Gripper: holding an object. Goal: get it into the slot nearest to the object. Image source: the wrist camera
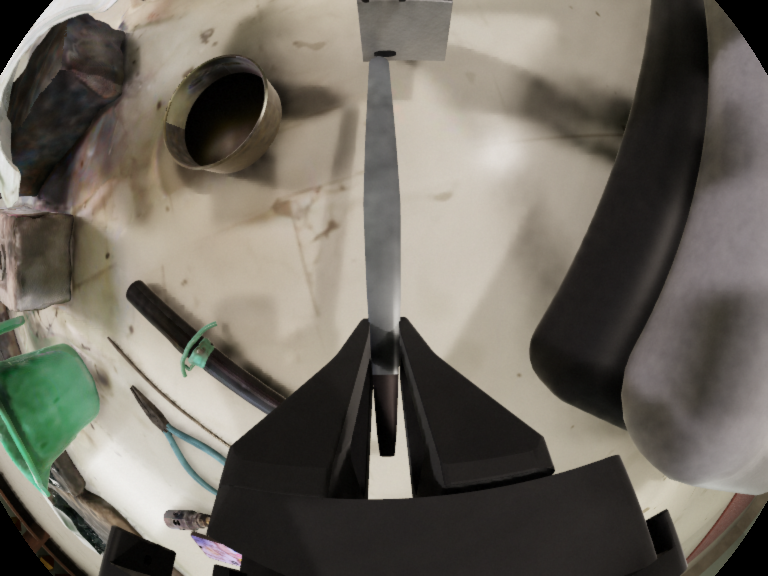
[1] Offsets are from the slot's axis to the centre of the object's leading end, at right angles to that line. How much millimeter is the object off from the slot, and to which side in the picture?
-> 3.8 mm to the left

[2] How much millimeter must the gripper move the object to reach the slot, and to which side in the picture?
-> 3.8 mm to the right

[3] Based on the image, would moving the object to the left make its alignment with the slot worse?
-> Yes

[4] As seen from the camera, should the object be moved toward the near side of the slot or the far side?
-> near

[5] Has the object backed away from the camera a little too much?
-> Yes

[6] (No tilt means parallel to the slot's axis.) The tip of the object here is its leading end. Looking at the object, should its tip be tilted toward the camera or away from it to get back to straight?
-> away
